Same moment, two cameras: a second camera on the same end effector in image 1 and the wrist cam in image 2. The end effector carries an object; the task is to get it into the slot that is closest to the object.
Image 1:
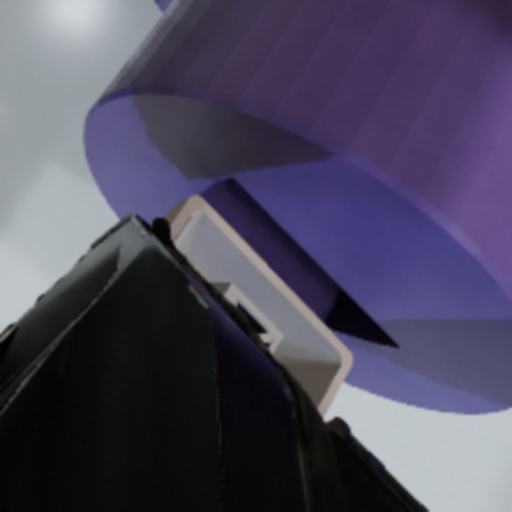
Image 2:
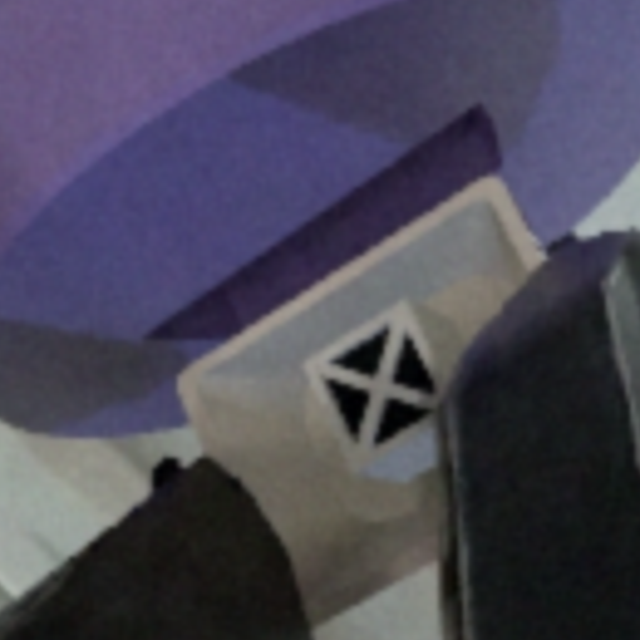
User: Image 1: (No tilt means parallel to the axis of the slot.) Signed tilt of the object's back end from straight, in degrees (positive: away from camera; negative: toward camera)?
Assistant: -2.7°

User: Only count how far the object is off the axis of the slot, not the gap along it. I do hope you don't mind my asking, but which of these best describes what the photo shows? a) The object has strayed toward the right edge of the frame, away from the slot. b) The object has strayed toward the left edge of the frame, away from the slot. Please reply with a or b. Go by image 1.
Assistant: b

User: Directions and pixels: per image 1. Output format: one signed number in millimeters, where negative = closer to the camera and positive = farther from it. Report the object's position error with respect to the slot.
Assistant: 1.6
